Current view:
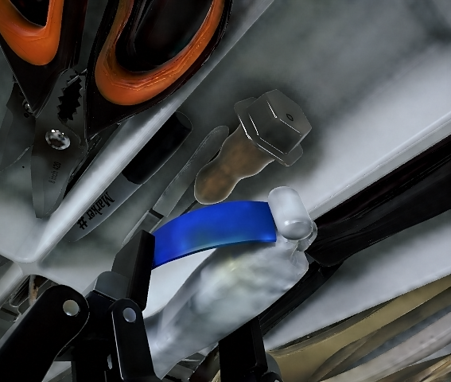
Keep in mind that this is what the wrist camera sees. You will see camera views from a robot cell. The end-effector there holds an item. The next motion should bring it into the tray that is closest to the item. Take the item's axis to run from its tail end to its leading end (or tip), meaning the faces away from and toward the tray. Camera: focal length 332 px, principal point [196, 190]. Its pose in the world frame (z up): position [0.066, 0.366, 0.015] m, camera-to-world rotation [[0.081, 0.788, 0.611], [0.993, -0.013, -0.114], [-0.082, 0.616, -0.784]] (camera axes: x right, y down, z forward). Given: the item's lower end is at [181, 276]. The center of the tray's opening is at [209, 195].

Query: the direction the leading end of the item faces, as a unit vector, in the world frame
[0.10, -0.11, -0.99]
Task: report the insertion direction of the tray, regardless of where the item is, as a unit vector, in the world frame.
[0.00, 0.00, -1.00]
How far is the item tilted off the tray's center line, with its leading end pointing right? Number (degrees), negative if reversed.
-6
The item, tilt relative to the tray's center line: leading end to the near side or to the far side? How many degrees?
far side, 7°
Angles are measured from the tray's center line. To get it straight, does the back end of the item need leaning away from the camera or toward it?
Away from the camera
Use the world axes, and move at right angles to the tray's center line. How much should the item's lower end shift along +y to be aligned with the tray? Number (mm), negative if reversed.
13.1
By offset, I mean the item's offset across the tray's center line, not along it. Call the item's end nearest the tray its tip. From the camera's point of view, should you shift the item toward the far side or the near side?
The near side
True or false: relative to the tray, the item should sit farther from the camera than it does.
False
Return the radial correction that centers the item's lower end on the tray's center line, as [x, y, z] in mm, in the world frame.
[-19.6, 13.1, 0.0]
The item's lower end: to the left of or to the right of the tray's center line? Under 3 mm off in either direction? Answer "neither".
left
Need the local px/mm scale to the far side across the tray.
1.4
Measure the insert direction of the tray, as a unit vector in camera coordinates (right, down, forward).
[0.08, -0.62, 0.78]
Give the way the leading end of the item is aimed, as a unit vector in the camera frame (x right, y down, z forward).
[-0.02, -0.53, 0.85]
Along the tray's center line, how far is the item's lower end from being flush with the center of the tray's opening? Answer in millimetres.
38.7 mm
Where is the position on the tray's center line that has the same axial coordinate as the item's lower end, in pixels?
[205, 249]
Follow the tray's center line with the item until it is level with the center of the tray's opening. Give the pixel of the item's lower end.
[189, 222]
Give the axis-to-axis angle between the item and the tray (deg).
9°
